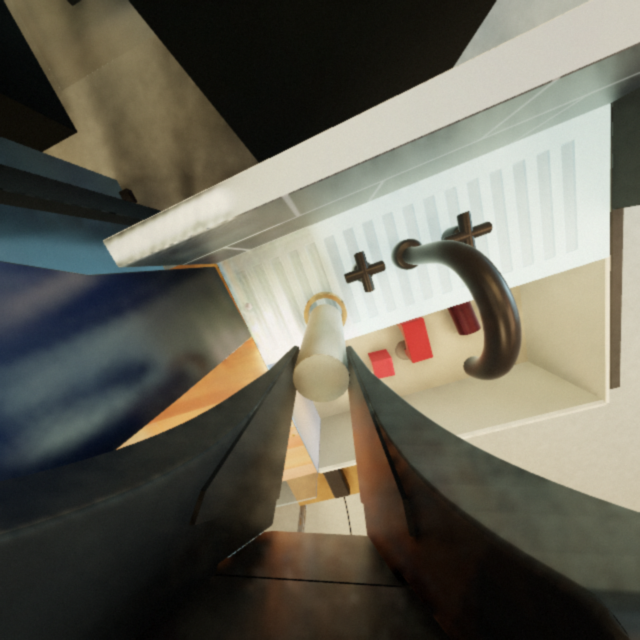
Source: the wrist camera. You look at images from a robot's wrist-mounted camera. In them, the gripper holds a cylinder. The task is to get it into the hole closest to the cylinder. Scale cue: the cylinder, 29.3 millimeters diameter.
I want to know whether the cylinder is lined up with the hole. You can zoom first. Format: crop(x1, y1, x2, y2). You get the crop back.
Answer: crop(260, 290, 400, 430)
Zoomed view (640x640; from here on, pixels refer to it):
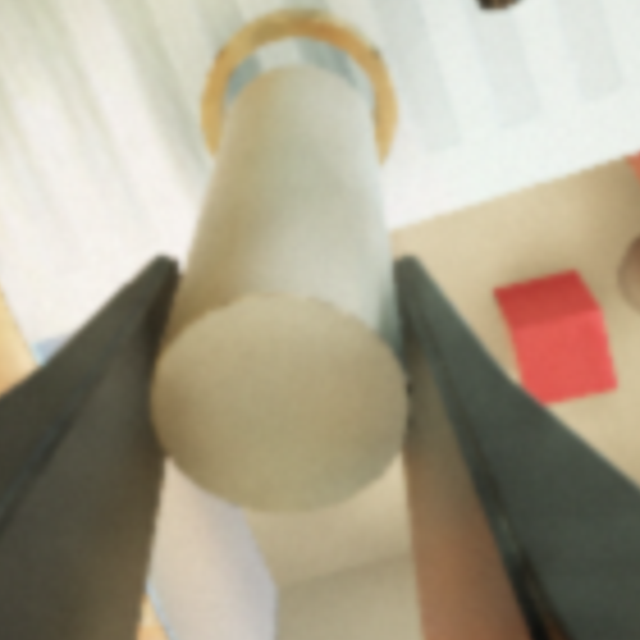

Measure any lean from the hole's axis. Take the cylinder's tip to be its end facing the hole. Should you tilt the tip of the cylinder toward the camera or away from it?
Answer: away

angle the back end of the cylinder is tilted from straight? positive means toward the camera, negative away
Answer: -4°

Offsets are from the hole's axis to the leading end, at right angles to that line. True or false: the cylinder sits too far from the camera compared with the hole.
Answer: True

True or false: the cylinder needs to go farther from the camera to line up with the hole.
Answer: False

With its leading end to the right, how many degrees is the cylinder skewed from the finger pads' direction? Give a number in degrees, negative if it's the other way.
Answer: 0
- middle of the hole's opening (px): (298, 116)
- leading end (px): (299, 134)
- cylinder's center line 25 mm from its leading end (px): (295, 185)
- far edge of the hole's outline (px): (295, 191)
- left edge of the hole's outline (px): (219, 112)
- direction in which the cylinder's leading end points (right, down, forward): [0.05, -0.35, 0.94]
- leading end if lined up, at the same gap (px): (298, 126)
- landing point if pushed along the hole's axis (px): (299, 124)
